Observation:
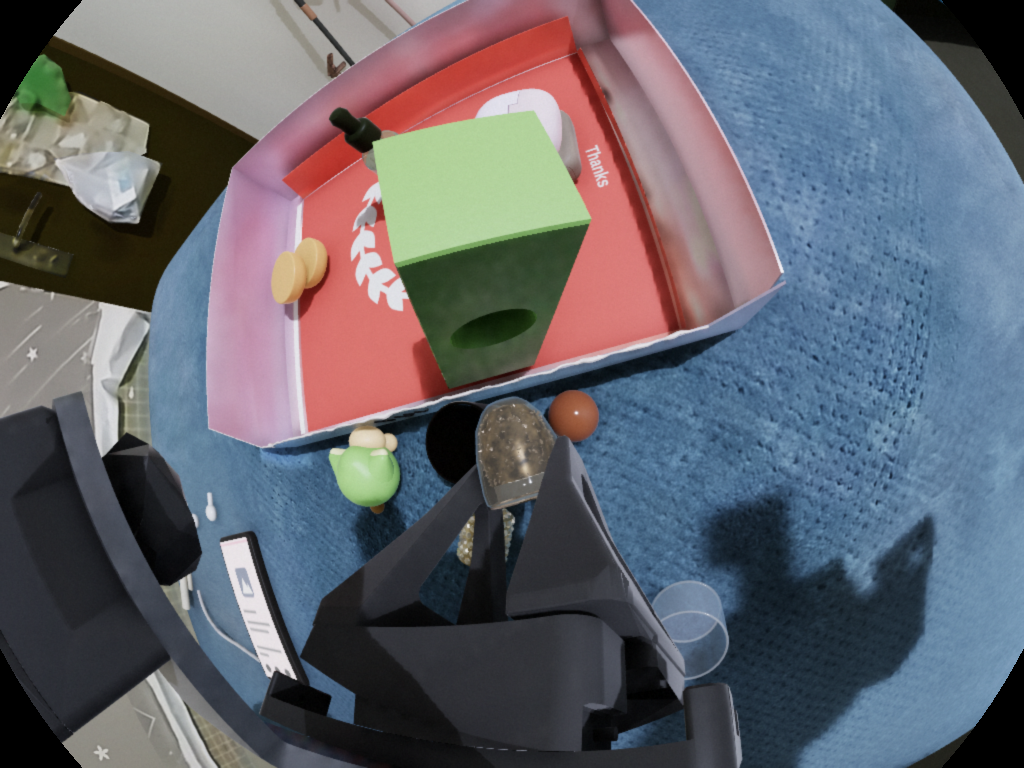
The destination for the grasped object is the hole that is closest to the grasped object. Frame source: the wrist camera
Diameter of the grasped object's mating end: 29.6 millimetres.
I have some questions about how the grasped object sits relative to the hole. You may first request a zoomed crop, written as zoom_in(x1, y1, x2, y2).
zoom_in(310, 250, 650, 590)
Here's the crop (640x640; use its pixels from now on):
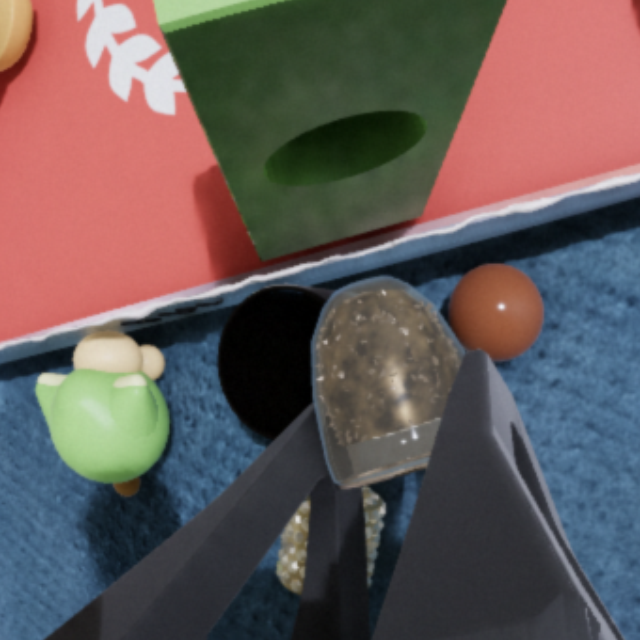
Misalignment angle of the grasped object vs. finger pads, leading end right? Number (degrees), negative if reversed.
0
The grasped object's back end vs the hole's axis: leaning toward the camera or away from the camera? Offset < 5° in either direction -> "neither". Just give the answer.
neither
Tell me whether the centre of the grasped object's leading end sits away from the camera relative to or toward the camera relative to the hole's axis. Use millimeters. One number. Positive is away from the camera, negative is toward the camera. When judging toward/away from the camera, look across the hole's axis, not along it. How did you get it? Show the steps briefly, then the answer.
Leading end at x=361, y=286, hole at x=345, y=150
Gap along the axis ≈ 22.7 mm
Pushed straight in, it lands at x=328, y=175
Its miss has a component of 18.0 px away from the camera
Scale that way ≈ 1.76 px/mm
Offset = 18.0 / 1.76 = 10.2 mm
Answer: 10.2
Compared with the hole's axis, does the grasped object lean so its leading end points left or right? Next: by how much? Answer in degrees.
0°
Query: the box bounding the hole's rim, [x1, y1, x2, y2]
[263, 110, 427, 185]
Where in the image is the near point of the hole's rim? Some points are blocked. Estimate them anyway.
x=337, y=119
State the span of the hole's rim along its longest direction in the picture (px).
170 px
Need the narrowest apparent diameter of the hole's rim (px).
58 px
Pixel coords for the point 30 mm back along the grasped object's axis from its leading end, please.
x=409, y=441
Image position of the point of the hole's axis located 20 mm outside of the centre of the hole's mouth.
x=378, y=254
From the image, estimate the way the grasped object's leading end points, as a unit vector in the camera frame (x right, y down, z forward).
[-0.29, -0.93, 0.22]
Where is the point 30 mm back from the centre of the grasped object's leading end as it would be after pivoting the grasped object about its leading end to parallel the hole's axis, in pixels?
x=409, y=441
